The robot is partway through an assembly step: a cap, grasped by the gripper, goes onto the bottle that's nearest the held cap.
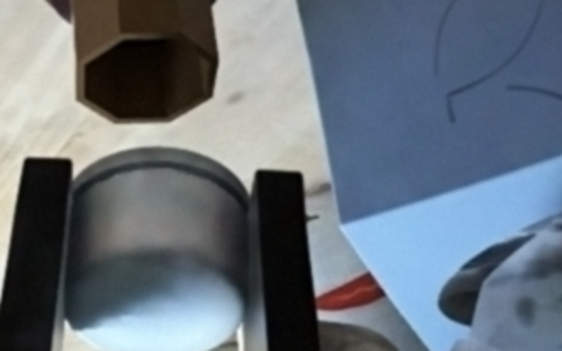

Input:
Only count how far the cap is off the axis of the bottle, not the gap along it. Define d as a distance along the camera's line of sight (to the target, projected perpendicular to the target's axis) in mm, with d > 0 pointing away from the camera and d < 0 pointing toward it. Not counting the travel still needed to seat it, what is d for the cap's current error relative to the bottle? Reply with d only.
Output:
6.7

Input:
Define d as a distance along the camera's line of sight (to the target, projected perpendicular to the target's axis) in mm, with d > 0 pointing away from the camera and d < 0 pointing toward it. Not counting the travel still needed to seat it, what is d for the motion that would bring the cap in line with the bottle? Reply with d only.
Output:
-6.7

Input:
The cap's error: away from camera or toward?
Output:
Away from the camera.

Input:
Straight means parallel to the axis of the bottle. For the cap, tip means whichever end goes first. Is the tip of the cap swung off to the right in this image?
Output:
Yes.

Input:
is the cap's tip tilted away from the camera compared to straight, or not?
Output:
yes

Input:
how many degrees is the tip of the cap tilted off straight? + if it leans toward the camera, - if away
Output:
-10°
